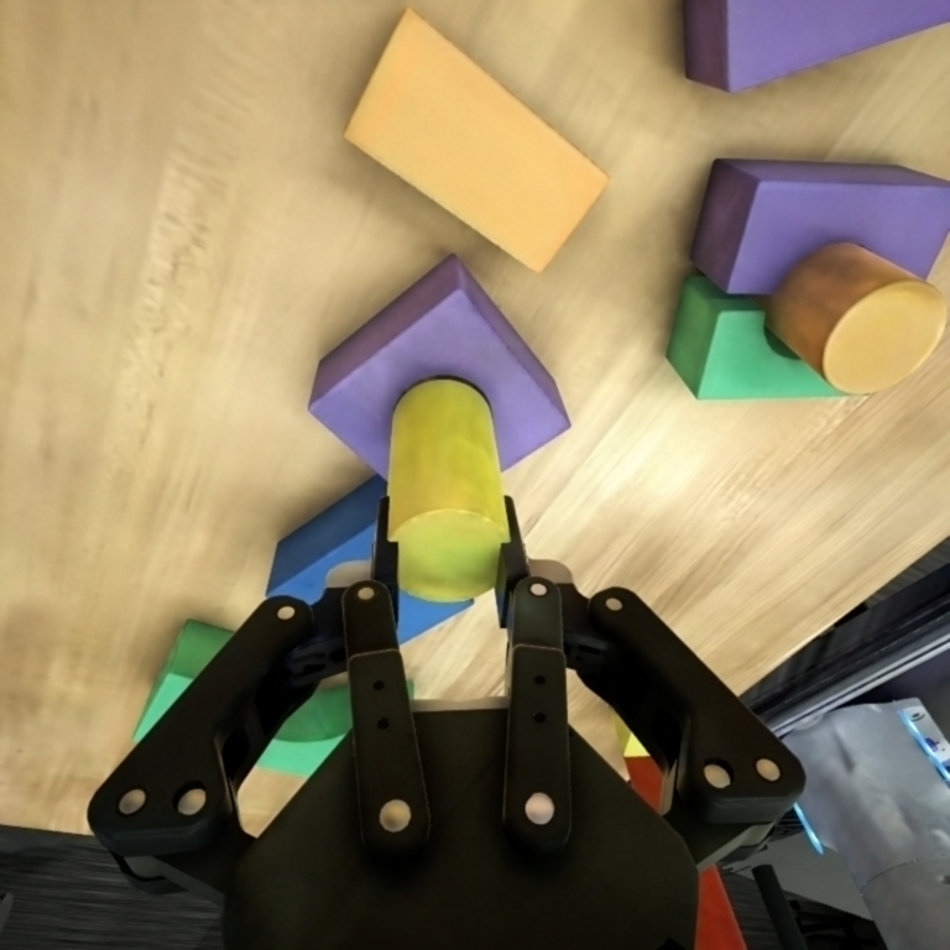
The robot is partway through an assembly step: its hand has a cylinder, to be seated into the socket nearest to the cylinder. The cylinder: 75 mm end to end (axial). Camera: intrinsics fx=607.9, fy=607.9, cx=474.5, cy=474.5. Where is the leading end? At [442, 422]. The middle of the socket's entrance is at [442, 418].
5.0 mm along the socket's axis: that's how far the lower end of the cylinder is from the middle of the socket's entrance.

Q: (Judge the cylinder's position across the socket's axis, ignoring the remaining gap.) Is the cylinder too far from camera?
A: No
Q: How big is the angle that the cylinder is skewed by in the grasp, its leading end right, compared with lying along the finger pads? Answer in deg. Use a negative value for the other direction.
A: 0
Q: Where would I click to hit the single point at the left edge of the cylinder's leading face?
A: [392, 425]
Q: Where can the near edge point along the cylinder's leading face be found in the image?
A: [439, 378]
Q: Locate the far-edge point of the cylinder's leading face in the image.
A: [445, 461]
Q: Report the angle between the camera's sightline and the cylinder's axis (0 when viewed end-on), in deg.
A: 33 degrees
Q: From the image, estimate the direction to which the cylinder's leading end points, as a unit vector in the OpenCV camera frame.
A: [-0.07, -0.61, 0.79]
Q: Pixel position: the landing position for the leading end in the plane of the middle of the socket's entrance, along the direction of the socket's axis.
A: [441, 415]
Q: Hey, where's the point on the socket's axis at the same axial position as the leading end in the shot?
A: [443, 425]
